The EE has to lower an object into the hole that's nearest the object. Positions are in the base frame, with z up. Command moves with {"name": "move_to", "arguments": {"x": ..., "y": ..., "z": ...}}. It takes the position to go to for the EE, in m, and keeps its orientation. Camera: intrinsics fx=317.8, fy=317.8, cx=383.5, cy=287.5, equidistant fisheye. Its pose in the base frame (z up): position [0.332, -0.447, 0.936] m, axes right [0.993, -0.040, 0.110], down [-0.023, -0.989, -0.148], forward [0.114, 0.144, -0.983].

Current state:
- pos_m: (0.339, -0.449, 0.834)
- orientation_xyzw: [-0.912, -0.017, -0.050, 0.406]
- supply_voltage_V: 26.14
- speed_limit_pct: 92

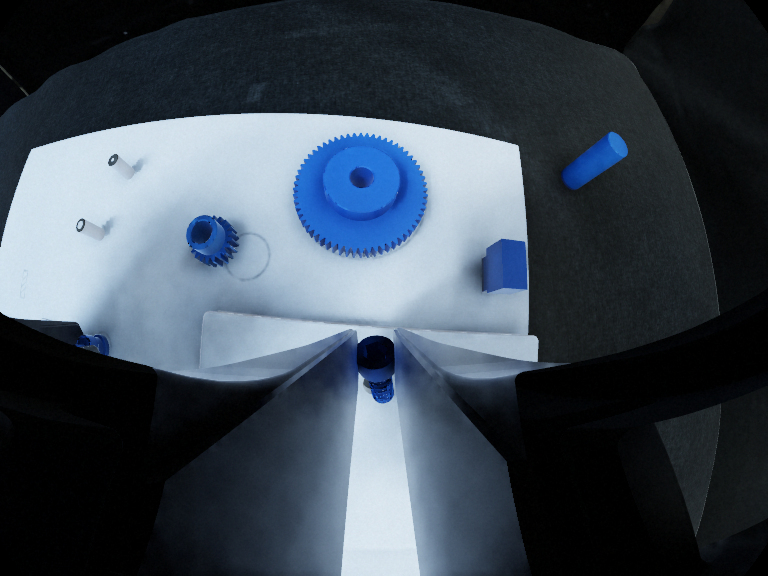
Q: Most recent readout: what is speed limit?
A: 92%
